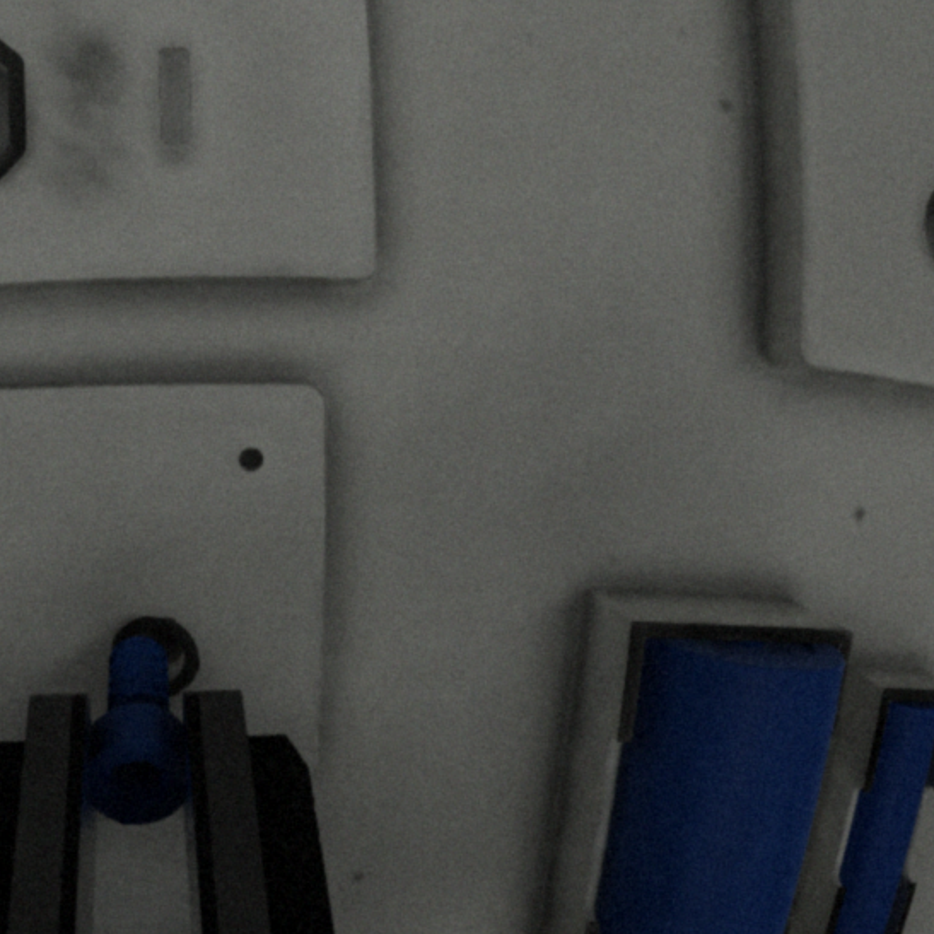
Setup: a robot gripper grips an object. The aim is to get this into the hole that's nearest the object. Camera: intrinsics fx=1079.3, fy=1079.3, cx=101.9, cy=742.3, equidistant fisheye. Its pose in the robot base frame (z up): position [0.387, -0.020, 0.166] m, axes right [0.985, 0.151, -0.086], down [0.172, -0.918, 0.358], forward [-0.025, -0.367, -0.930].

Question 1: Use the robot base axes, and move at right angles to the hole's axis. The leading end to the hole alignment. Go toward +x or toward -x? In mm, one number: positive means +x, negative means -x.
2

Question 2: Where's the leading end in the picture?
[138, 659]

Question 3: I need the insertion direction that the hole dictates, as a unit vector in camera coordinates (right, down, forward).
[0.09, -0.36, 0.93]

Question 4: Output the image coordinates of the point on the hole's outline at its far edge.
[149, 686]

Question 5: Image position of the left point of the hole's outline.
[124, 653]

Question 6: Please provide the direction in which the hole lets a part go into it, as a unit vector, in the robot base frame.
[0.00, 0.00, -1.00]

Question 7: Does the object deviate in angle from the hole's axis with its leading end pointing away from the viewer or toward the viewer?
Toward

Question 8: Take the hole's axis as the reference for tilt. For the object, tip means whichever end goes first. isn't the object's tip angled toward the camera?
yes

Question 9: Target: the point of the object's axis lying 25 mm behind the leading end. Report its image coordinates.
[139, 766]

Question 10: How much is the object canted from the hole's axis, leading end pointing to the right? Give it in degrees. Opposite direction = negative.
-6

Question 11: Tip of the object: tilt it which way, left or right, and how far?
6° to the right

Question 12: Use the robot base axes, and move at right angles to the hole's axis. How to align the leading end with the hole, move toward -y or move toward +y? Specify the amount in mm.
-y, 2 mm

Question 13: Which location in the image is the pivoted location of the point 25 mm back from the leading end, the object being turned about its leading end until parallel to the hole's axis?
[126, 720]

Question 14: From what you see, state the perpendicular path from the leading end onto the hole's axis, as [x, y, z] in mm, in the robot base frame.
[2.2, -1.7, 0.0]

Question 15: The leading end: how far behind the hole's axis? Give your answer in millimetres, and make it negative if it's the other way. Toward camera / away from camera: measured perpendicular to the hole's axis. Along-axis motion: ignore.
-2

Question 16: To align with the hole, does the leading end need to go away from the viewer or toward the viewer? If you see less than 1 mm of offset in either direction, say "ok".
Away

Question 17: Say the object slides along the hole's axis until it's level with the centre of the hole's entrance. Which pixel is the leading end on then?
[141, 644]

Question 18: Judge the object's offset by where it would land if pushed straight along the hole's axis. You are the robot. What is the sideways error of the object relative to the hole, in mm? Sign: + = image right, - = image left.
-2 mm

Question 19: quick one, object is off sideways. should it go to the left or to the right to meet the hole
to the right

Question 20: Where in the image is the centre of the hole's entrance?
[154, 658]

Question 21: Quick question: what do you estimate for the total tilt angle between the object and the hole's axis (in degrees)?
15 degrees

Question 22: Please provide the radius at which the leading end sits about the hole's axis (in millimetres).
3 mm
